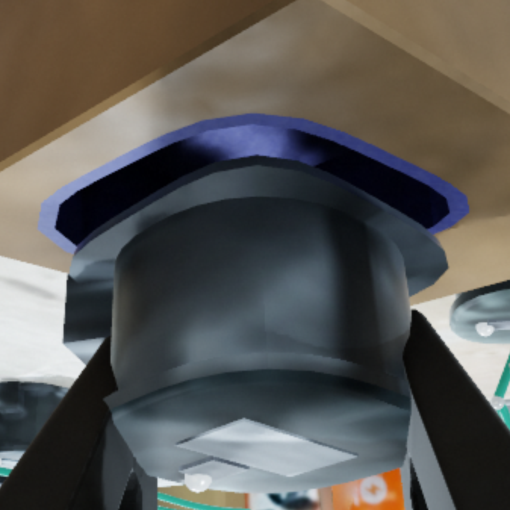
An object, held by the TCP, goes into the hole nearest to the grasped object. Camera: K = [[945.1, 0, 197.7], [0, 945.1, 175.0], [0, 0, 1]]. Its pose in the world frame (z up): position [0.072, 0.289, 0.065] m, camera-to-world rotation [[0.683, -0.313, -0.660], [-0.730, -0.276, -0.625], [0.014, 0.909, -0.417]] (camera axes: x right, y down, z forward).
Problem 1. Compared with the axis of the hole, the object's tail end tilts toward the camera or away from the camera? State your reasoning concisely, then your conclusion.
If it were straight, the object would be seen about 71° from end-on
It's seen about 62° from end-on
Its tail end leans 71 - 62 = 9° toward the camera, so its leading end points away from the camera
Final answer: Toward
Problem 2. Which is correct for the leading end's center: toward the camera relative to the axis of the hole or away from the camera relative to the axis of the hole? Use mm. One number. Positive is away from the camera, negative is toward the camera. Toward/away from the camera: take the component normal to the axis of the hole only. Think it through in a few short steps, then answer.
Leading end at x=247, y=264, hole at x=241, y=220
Gap along the axis ≈ 3.9 mm
Pushed straight in, it lands at x=246, y=232
Its miss has a component of 12.3 px away from the camera
Scale that way ≈ 3.27 px/mm
Offset = 12.3 / 3.27 = 3.8 mm
Final answer: +3.8
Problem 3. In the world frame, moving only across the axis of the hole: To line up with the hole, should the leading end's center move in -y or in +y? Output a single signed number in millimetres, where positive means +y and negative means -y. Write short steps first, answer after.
Move right ≈ -0.4 mm, along [0.72, -0.69, 0.00]
Move away from the camera ≈ -3.7 mm, along [-0.69, -0.72, 0.00]
y: -0.4 × -0.69 + -3.7 × -0.72 = 2.9 mm
Final answer: +2.9
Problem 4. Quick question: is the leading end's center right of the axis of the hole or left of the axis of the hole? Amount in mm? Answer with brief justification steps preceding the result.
Leading end at x=247, y=264, hole at x=241, y=220
Gap along the axis ≈ 3.9 mm
Pushed straight in, it lands at x=246, y=232
Its miss has a component of 3.8 px right
Scale that way ≈ 8.91 px/mm
Offset = 3.8 / 8.91 = 0.4 mm
Final answer: Right, 0.4 mm
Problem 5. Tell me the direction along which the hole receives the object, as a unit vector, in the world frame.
[0.00, 0.00, -1.00]
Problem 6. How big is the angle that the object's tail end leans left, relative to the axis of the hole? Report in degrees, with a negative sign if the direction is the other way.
0
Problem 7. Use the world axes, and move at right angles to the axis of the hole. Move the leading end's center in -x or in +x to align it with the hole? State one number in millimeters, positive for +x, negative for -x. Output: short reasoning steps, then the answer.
Move right ≈ -0.4 mm, along [0.72, -0.69, 0.00]
Move away from the camera ≈ -3.7 mm, along [-0.69, -0.72, 0.00]
x: -0.4 × 0.72 + -3.7 × -0.69 = 2.3 mm
Final answer: +2.3
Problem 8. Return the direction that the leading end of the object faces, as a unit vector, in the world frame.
[-0.11, -0.10, -0.99]
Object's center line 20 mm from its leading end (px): x=255, y=440
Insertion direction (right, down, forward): [-0.01, -0.91, 0.42]
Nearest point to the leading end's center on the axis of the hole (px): x=242, y=253
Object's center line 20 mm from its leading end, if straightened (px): x=254, y=447
